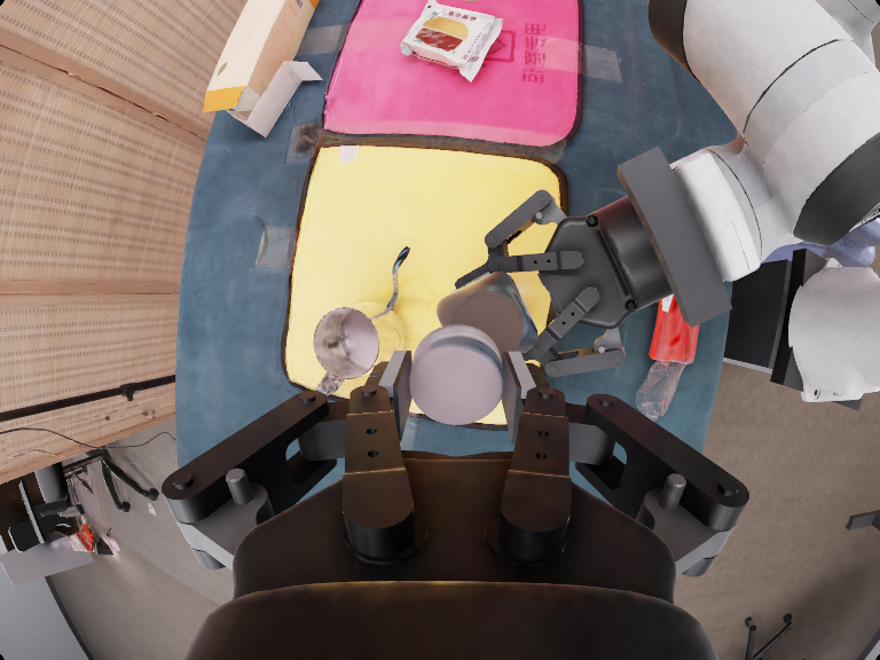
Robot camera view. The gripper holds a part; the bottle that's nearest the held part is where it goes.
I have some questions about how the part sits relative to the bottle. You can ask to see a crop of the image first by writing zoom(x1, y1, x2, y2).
zoom(340, 260, 540, 460)
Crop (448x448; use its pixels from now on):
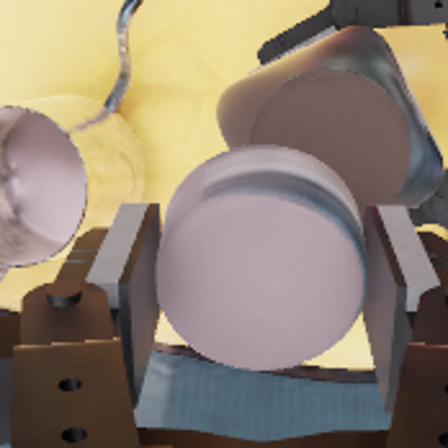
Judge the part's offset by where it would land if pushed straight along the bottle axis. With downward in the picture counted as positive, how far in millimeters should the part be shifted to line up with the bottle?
-15.7 mm
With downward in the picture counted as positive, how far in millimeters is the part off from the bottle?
+15.7 mm
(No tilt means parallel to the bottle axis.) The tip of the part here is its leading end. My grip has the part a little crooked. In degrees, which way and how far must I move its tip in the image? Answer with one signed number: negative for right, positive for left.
-5°
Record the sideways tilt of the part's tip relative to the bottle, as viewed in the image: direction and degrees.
Left, 5°
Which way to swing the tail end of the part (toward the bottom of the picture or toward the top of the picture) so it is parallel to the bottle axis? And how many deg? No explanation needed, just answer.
Up, 20°
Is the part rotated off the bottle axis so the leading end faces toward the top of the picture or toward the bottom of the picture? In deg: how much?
Up, 20°
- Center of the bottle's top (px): [329, 154]
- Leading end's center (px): [262, 234]
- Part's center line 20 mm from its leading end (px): [261, 288]
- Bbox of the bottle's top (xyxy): [253, 77, 406, 230]
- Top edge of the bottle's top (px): [329, 76]
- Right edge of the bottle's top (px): [406, 154]
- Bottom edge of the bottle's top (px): [328, 230]
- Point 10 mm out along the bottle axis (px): [329, 156]
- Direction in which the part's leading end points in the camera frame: [0.05, -0.40, 0.91]
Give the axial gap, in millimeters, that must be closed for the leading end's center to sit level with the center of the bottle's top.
Hard to tell when looking along the axis: probably 0 to 11 mm. A look from the side would settle it.
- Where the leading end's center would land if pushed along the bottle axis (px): [265, 229]
